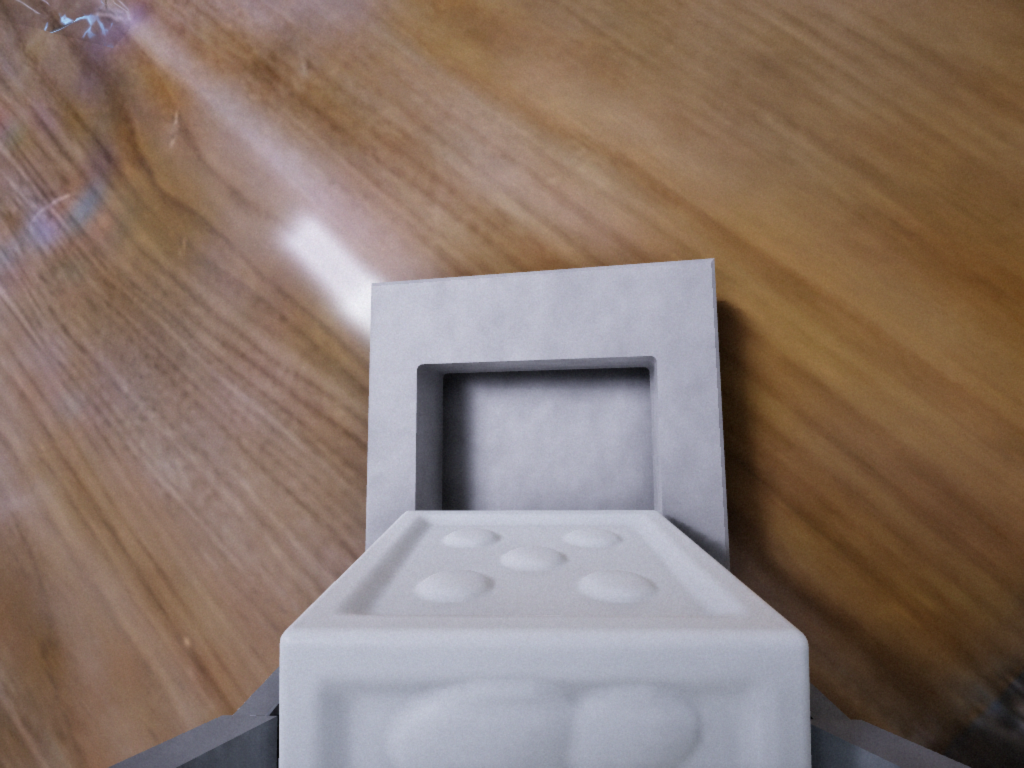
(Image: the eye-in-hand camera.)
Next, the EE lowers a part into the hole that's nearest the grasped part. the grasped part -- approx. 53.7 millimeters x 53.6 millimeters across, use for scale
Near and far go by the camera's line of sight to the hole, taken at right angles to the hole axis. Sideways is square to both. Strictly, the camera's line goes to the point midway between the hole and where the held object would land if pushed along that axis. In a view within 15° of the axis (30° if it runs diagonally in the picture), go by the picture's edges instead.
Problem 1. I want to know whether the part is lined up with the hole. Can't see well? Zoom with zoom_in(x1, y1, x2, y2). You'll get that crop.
zoom_in(240, 198, 810, 768)
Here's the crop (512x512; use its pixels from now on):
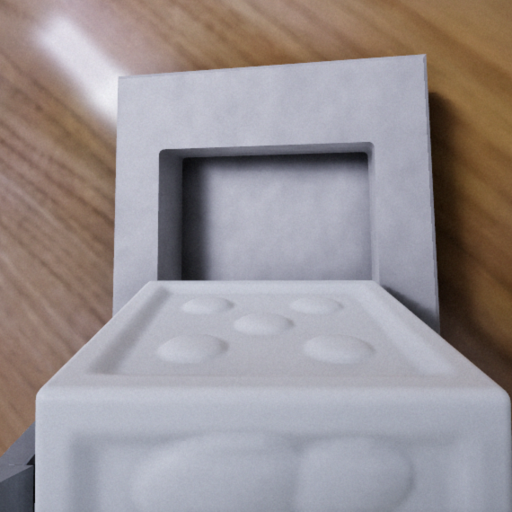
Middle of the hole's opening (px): (262, 256)
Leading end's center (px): (262, 395)
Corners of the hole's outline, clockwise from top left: (158, 149), (374, 141), (383, 380), (156, 365)
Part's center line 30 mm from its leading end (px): (266, 488)
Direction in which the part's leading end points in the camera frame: [0.02, 0.03, 1.00]

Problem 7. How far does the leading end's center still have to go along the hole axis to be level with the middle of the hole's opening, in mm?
Hard to tell from nearly end-on: roughly 2 to 14 mm. A look from the side would help.
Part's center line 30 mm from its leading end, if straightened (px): (233, 472)
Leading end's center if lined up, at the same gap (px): (258, 259)
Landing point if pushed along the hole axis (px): (266, 383)

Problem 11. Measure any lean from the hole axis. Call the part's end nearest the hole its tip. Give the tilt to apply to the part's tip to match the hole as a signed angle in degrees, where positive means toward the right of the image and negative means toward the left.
+10.7°

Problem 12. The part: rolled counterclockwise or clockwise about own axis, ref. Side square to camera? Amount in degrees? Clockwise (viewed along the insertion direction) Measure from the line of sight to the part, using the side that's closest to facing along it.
Clockwise, 2.1 deg

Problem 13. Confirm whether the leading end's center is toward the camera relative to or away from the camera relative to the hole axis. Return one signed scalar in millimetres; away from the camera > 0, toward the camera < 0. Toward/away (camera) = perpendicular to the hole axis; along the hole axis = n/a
26.1

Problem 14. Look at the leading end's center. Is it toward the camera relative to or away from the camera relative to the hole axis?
Away

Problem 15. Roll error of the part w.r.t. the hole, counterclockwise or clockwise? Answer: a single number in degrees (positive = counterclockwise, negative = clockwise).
-0.5
